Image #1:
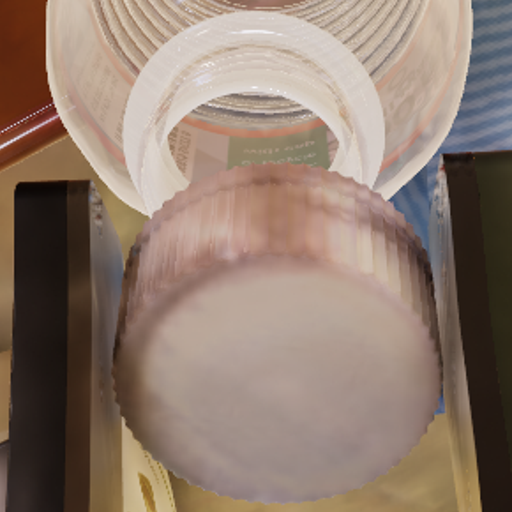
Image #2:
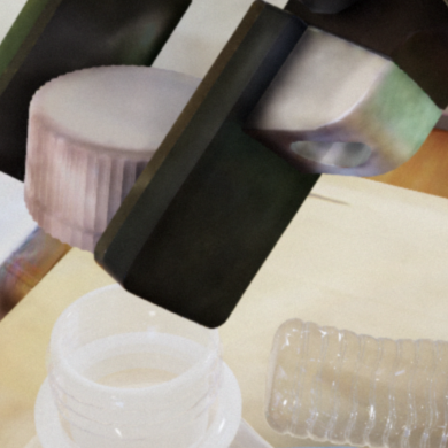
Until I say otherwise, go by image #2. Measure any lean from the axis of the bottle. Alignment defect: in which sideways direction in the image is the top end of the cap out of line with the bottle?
Right
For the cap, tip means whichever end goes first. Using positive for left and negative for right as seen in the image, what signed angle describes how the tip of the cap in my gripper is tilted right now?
7°
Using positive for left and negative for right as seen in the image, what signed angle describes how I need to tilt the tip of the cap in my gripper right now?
-7°
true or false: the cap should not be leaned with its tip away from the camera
false
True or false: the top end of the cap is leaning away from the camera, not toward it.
True
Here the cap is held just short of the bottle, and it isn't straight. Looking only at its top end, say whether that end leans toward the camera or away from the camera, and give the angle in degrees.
Away from the camera, 4°
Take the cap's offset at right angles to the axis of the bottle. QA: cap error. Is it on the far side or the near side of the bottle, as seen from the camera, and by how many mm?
Far side, 3.8 mm
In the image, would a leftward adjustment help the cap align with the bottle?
Yes
